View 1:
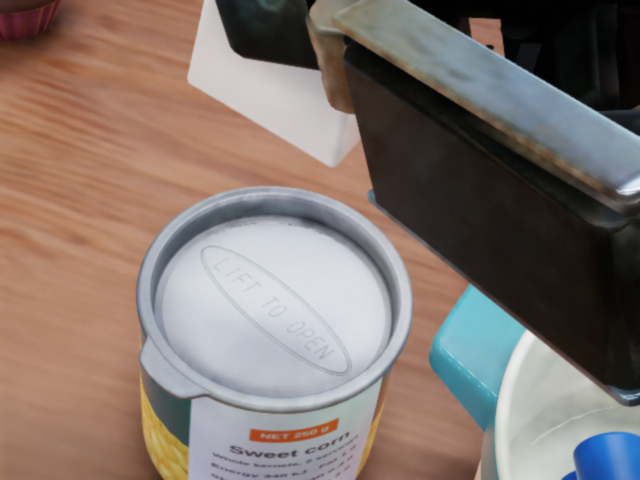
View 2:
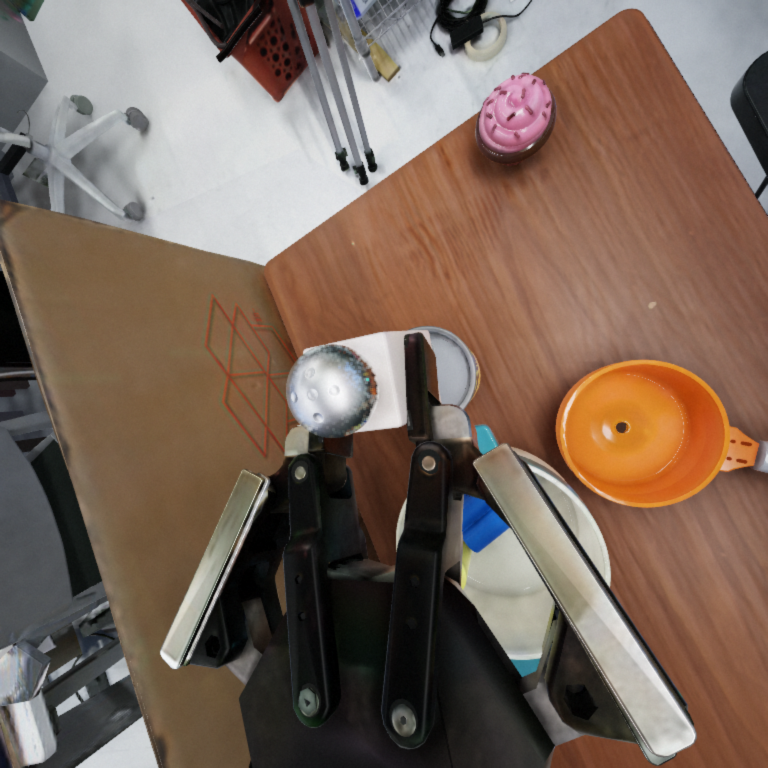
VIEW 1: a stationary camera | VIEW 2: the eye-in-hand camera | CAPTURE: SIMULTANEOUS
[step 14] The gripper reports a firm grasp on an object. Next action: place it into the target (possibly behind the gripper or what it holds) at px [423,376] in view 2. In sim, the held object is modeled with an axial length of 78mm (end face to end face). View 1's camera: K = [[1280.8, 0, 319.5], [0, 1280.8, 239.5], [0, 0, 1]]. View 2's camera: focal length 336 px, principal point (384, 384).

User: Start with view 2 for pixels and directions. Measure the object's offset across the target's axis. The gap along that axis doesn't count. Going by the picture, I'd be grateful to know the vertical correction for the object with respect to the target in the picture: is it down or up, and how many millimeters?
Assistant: Down, 2 mm
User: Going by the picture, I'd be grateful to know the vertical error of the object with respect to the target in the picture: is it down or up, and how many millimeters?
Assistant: Up, 2 mm
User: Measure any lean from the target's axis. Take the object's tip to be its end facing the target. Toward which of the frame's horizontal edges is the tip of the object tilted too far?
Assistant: Toward the top edge
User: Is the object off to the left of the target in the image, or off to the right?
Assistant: It's off to the right.
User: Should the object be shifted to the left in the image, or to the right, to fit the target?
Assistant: It should be shifted to the left.
